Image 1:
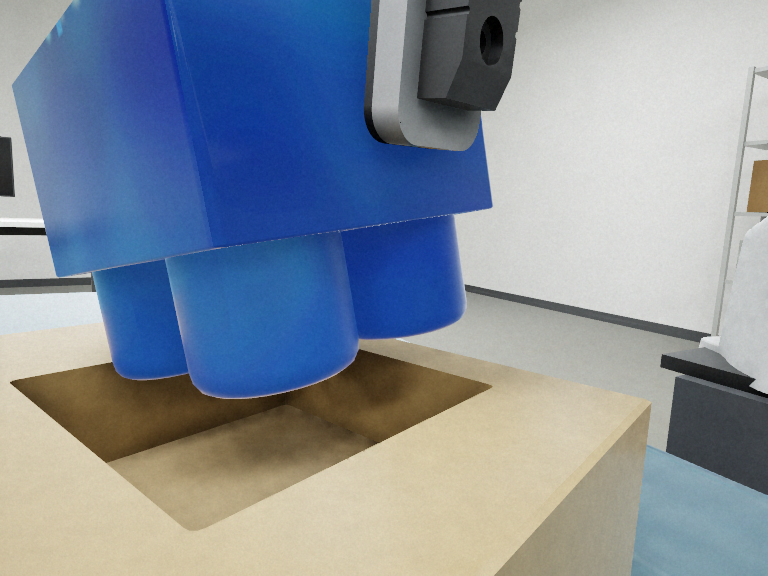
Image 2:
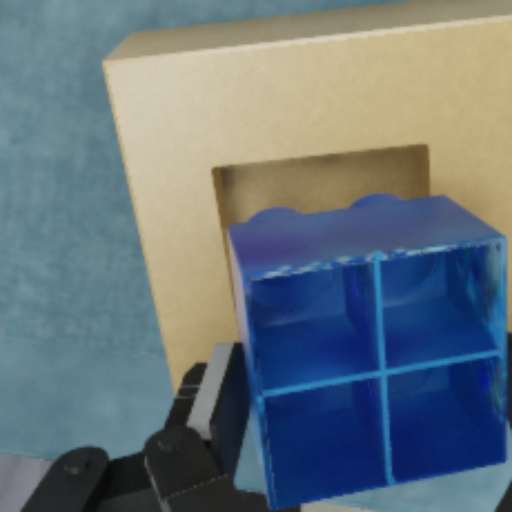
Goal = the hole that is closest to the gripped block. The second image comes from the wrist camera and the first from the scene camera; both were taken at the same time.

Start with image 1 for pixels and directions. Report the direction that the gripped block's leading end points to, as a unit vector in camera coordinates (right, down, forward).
[0.16, 0.98, 0.11]

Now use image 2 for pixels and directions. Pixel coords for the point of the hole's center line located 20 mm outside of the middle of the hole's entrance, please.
[333, 283]

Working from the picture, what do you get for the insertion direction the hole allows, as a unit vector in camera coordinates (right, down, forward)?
[-0.03, -0.40, 0.92]

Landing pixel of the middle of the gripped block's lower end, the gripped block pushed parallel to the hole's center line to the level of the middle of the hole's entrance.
[328, 275]

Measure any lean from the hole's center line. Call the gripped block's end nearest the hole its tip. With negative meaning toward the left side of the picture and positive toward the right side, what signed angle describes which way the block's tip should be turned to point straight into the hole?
+10.0°

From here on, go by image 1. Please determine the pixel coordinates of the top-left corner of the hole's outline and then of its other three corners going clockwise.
[7, 381], [287, 329], [495, 386], [191, 534]

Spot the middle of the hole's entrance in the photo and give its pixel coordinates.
[262, 383]

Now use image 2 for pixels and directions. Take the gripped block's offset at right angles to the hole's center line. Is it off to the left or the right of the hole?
left

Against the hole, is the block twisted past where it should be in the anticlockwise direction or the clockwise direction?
clockwise

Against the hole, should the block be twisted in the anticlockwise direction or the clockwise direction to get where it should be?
anticlockwise

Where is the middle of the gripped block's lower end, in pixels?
[330, 285]

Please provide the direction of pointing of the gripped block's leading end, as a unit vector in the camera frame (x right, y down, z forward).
[-0.18, -0.28, 0.94]

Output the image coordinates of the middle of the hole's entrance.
[329, 252]

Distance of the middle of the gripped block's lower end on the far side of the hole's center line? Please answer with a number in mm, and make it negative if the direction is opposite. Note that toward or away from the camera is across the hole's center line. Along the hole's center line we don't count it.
8.1

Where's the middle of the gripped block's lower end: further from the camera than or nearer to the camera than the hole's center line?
Further

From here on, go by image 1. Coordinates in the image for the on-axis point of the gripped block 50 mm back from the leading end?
[252, 98]

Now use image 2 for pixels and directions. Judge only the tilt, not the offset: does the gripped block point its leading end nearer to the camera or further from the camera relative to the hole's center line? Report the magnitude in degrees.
Further, 5.9°

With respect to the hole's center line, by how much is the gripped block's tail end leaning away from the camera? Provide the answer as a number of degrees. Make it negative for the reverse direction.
-5.9

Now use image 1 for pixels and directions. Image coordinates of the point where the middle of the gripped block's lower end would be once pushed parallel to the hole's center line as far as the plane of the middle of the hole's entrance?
[297, 375]

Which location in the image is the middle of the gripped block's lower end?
[297, 344]

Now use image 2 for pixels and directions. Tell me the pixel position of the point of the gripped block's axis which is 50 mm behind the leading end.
[374, 359]

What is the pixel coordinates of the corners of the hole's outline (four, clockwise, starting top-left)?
[210, 167], [428, 142], [435, 329], [241, 350]

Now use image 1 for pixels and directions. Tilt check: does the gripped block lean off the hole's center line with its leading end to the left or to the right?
Right

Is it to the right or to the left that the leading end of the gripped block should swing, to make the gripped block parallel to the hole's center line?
Left
